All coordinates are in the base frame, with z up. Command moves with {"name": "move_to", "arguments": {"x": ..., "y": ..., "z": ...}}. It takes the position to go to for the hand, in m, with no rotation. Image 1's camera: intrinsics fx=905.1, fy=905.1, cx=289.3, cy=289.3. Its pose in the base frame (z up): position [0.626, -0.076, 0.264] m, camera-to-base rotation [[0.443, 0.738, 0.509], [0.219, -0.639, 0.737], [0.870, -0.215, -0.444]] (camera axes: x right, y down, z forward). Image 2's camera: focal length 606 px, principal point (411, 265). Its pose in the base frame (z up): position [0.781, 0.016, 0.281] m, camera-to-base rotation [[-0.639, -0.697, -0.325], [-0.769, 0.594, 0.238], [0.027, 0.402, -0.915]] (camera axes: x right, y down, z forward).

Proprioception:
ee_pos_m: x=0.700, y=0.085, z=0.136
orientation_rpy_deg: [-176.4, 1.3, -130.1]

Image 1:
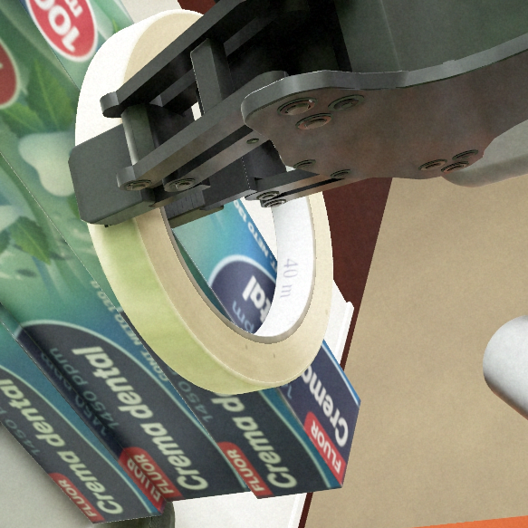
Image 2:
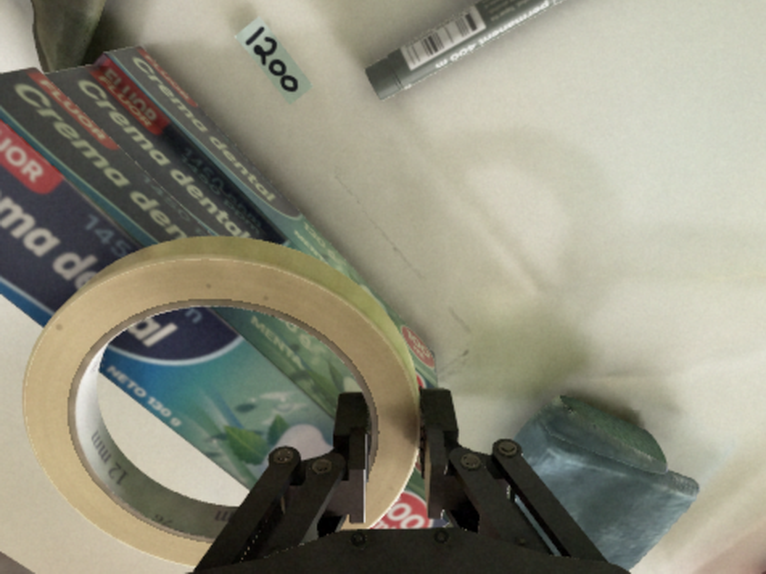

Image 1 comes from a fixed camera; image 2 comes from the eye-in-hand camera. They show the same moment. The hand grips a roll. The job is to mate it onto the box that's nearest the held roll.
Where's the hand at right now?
x=0.700, y=0.085, z=0.136
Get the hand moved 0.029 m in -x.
{"name": "move_to", "arguments": {"x": 0.671, "y": 0.085, "z": 0.136}}
